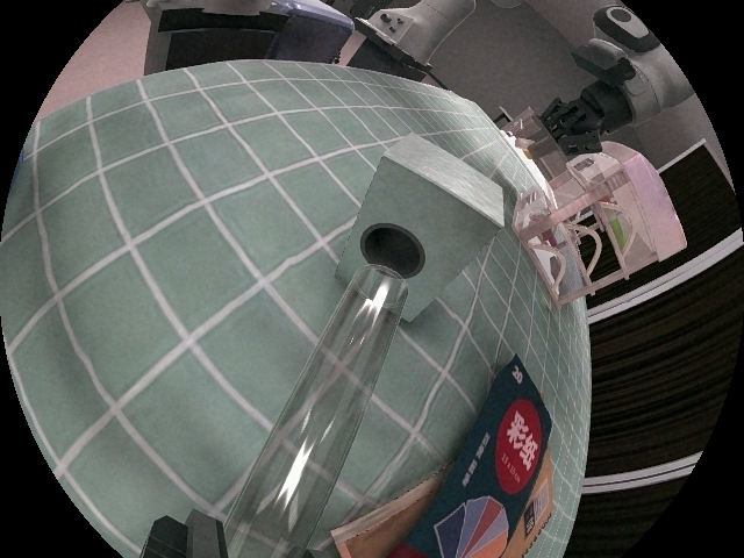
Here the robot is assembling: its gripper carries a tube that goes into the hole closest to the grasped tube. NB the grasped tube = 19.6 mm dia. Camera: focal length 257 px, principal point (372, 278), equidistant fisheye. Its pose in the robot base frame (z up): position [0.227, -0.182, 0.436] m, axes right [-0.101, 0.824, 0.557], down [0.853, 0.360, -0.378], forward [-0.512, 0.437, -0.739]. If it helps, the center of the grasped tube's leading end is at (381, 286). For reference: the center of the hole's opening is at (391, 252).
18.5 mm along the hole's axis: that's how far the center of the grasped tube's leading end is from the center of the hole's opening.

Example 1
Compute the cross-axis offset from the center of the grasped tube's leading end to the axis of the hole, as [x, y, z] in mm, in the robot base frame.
[-0.6, -1.6, -2.6]
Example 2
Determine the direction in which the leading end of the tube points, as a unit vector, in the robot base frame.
[-0.95, 0.31, -0.03]
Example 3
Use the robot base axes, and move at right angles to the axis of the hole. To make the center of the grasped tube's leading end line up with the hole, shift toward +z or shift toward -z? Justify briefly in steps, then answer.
Move to the right ≈ -2.5 mm, along [0.34, 0.88, 0.32]
Move further from the camera ≈ 1.9 mm, along [0.12, 0.30, -0.95]
z: -2.5 × 0.32 + 1.9 × -0.95 = -2.6 mm
=> -z
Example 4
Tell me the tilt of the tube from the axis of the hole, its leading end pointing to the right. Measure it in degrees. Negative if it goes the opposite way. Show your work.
Leading end at (381, 286)
50 mm back along its center line: (314, 432)
If it were straight, that would be at (302, 426)
The difference has a component of 13.0 px to the right
At about 4.16 px/mm, that's 13.0 / 4.16 = 3.1 mm
Its rear end leans asin(3.1 / 50) = 4° that way, so its leading end points to the left
=> -4
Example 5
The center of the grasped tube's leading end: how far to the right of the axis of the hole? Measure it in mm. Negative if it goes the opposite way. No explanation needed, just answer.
2.5
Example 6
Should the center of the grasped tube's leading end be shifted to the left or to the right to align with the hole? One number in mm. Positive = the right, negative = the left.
-2.5
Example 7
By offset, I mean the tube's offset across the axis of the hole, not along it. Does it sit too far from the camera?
No.
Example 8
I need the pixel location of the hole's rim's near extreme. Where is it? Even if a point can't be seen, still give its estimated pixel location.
(402, 232)
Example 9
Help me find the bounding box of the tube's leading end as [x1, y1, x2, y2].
[353, 263, 409, 305]
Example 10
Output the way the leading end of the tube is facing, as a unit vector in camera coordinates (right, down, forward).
[0.33, -0.69, 0.65]
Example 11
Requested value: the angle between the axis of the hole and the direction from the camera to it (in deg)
43 deg
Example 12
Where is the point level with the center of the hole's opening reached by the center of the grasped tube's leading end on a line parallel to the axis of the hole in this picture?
(399, 252)
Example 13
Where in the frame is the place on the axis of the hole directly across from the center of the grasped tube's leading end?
(372, 285)
